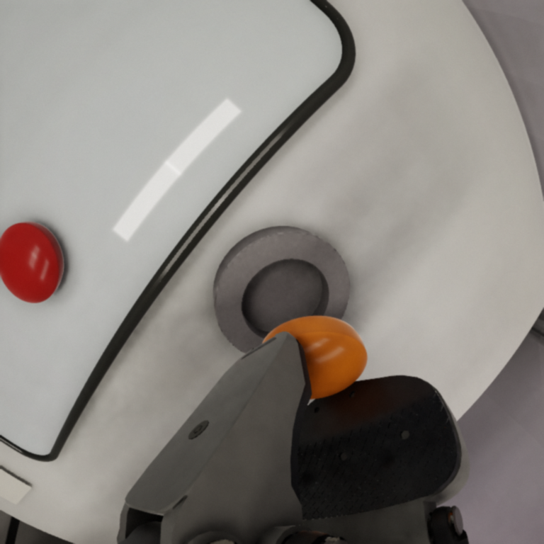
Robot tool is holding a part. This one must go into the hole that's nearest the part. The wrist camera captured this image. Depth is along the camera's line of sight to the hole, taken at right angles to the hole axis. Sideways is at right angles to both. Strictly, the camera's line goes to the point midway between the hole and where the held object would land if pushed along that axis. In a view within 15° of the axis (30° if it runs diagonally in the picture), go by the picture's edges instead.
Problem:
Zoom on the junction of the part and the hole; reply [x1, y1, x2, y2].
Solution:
[180, 210, 410, 440]
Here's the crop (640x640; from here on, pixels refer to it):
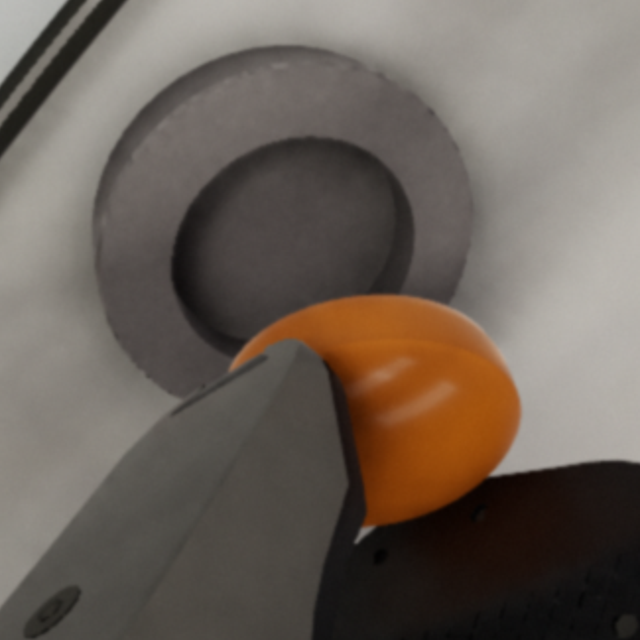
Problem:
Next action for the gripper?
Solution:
Tilt the part's back end 19° right and 6° to the near side, pivoting on its leading end. Shift the part 2 mm right. Then slide it straight in.
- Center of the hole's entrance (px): (298, 259)
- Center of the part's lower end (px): (362, 394)
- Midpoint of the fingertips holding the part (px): (350, 412)
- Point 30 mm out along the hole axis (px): (385, 387)
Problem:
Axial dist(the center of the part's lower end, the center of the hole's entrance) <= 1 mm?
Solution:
No
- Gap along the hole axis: 28 mm
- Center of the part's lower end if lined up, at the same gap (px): (380, 379)
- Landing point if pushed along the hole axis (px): (285, 270)
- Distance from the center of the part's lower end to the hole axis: 2 mm
